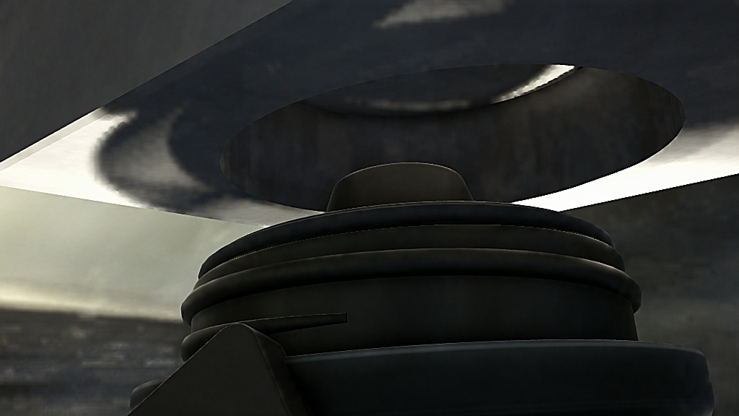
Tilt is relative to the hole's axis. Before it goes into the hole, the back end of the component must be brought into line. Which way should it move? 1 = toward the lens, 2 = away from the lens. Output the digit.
2

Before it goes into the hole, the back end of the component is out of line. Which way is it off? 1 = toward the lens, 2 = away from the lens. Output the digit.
1

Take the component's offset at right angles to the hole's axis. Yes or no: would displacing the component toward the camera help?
Yes

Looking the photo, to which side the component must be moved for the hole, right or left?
Right
